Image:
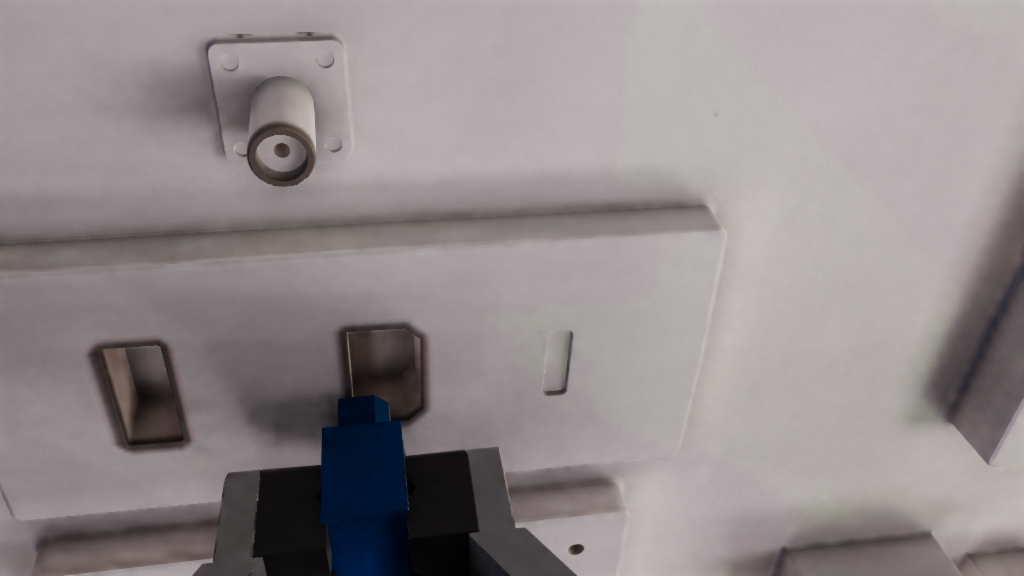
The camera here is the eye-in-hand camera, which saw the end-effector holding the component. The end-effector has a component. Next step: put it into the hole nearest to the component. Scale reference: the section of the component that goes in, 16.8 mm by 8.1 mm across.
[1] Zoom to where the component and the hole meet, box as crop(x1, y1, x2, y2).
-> crop(160, 196, 540, 576)
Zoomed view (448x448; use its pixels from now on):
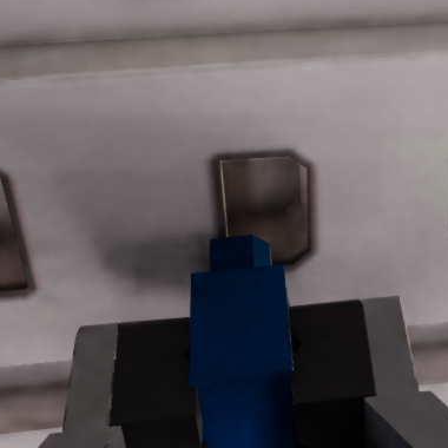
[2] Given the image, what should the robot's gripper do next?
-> Roll the component 3 degrees clockwise, as seen from its back end. Move the component 3.6 mm to the right and 10.2 mm nearer to the camera. Then slide it straight in.
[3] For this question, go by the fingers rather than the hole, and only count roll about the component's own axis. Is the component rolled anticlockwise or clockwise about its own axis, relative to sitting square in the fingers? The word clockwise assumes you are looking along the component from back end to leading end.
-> Anticlockwise
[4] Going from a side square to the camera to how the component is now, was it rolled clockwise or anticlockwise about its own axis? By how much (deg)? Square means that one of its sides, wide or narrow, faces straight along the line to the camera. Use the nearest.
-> 5 degrees anticlockwise
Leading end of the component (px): [245, 278]
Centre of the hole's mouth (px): [266, 214]
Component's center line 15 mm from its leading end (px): [248, 361]
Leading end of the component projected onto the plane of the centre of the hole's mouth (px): [245, 270]
